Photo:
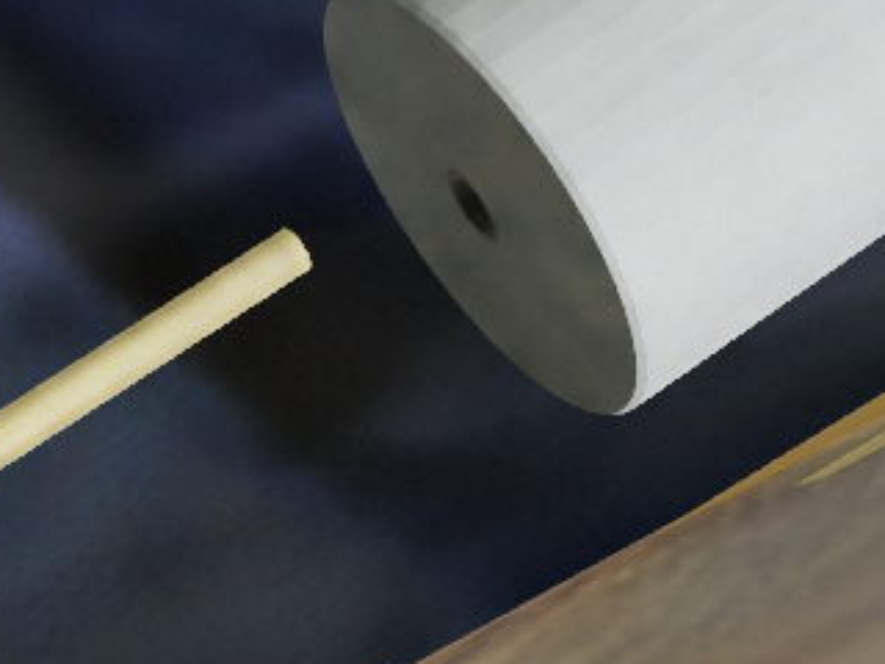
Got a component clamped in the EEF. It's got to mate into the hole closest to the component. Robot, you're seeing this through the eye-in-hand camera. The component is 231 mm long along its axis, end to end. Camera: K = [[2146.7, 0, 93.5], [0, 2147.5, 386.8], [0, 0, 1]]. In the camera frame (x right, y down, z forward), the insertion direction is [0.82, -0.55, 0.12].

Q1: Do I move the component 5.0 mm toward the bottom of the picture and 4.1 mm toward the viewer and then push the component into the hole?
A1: No. Tilt the component's rear end 5 degrees away from the viewer, pivoting on its leading end. Then make that move, and guide it straight in.
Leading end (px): (296, 248)
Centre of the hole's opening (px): (472, 206)
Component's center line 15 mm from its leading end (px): (144, 350)
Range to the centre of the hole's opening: 17.2 cm
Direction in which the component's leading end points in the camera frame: [0.82, -0.54, 0.20]
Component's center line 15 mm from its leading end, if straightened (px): (142, 352)
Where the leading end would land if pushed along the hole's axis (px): (424, 163)
